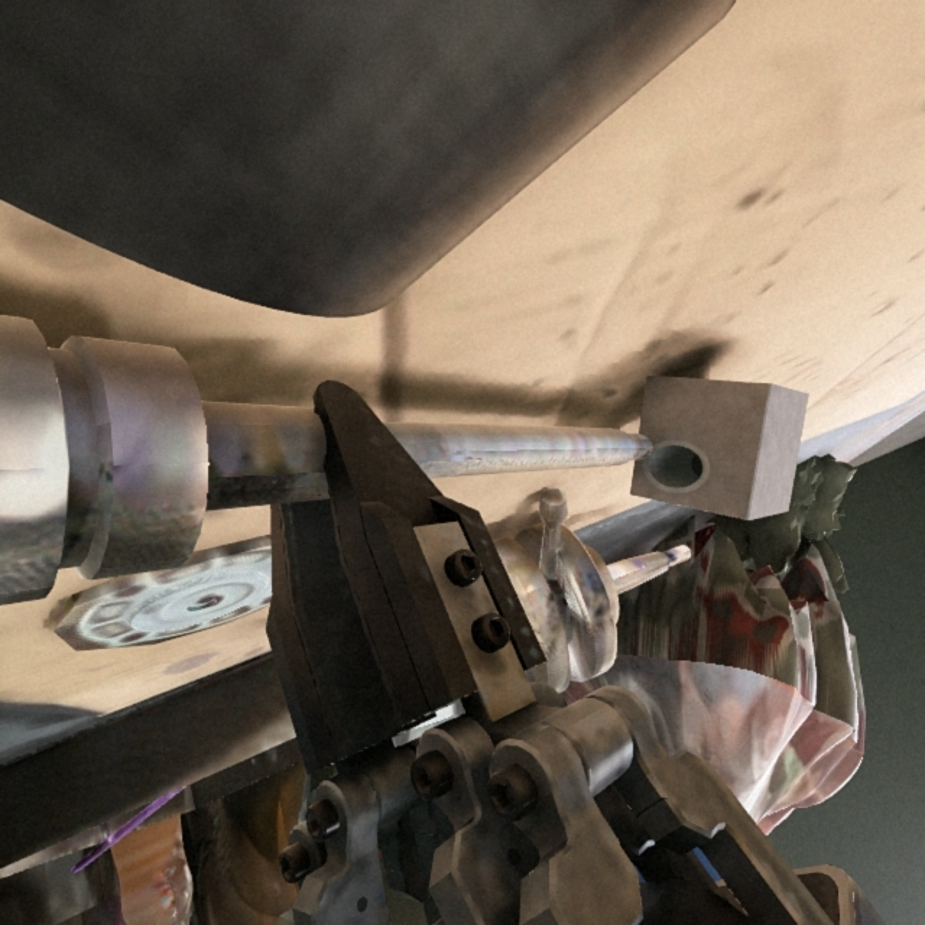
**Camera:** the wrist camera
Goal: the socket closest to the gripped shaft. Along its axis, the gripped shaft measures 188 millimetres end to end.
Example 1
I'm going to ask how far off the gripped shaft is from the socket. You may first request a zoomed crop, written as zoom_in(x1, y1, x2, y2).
zoom_in(510, 310, 760, 560)
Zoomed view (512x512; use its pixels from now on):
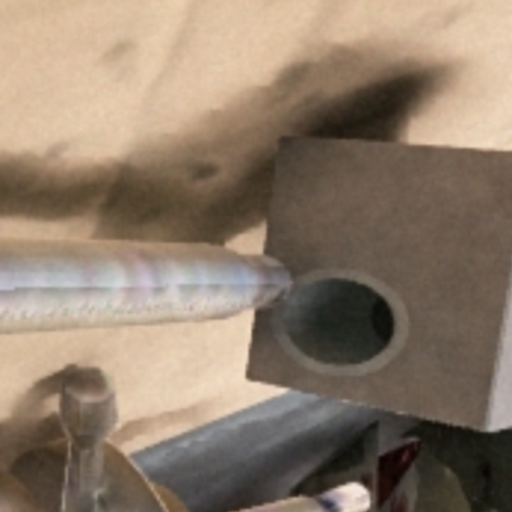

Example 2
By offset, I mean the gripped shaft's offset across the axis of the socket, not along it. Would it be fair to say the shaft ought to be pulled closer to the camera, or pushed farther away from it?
pulled

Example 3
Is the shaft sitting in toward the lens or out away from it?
out
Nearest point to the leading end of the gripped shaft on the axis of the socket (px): (327, 322)
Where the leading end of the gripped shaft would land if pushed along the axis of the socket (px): (266, 281)

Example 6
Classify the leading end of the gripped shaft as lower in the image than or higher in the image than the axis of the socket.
Higher

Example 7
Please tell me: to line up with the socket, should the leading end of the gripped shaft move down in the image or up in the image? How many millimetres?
Down, 6.6 mm
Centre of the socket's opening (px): (337, 321)
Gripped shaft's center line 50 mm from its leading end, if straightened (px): (79, 277)

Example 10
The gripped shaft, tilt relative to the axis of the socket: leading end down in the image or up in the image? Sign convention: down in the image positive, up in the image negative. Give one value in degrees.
-1

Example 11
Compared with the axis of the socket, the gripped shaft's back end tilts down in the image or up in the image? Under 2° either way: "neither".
neither
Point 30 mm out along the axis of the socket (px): (246, 324)
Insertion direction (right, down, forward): [0.69, -0.01, 0.73]
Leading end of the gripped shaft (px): (256, 281)

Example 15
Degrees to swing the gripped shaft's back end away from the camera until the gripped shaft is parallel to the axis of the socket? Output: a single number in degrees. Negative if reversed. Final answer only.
1
